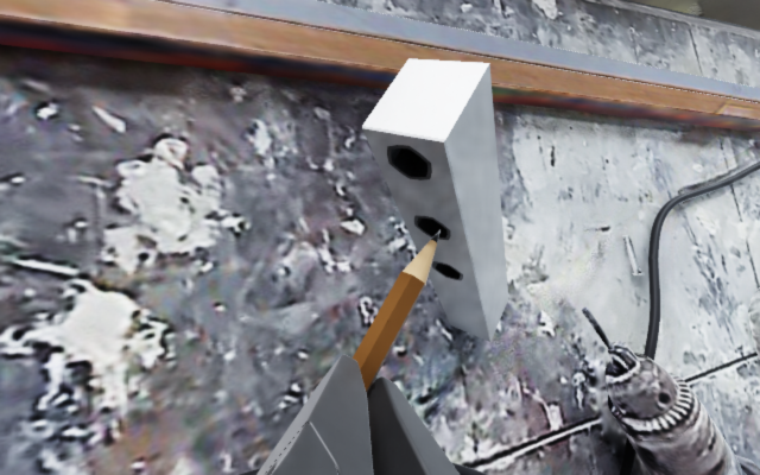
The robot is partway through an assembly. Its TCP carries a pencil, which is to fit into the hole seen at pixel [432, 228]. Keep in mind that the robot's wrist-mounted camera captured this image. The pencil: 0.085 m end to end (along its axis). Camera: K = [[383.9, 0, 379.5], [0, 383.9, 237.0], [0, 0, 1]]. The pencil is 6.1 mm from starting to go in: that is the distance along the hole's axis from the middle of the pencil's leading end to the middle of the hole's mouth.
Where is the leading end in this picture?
(440, 229)

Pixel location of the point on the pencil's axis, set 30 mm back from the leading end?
(383, 333)

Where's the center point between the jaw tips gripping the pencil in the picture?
(350, 383)

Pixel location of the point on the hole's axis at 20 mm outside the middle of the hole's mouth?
(401, 284)

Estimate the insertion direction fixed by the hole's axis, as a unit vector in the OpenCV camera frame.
[0.47, -0.81, 0.35]

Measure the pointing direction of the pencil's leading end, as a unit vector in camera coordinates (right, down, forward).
[0.50, -0.83, 0.25]

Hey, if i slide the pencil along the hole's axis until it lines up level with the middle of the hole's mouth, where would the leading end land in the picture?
(450, 210)

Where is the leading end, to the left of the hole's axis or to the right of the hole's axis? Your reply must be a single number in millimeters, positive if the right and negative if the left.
+2.3

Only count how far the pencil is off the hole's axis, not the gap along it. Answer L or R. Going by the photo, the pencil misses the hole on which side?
R

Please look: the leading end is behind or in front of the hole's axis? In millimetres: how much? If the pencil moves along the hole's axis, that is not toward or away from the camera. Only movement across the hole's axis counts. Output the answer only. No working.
In front, 14.7 mm

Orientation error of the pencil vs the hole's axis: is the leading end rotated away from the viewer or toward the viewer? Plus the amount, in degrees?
Toward, 6°

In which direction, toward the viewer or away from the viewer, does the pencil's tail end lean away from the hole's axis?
Away

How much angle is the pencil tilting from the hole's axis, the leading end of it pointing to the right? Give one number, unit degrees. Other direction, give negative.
+1
